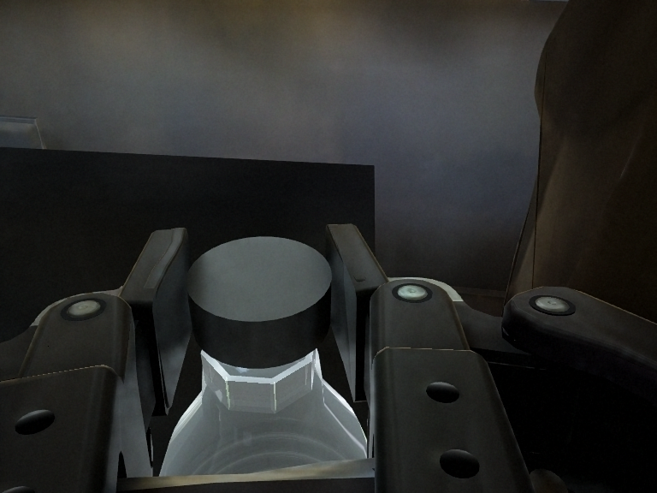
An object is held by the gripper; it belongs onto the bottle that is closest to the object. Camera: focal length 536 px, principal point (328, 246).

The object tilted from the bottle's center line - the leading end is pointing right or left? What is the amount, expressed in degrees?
0°

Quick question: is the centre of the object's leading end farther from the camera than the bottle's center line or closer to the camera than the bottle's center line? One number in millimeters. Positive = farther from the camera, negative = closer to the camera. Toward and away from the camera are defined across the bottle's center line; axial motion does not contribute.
5

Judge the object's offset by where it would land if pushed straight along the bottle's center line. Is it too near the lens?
No
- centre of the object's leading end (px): (262, 319)
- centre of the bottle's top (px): (260, 341)
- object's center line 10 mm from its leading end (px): (260, 282)
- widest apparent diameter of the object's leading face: 138 px
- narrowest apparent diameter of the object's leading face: 89 px
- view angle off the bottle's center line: 47°
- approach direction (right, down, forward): [-0.02, 0.83, 0.55]
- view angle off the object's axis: 50°
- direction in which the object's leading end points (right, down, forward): [-0.02, 0.84, 0.54]
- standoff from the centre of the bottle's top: 2 mm
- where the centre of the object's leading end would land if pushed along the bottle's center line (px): (262, 325)
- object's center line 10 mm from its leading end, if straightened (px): (260, 282)
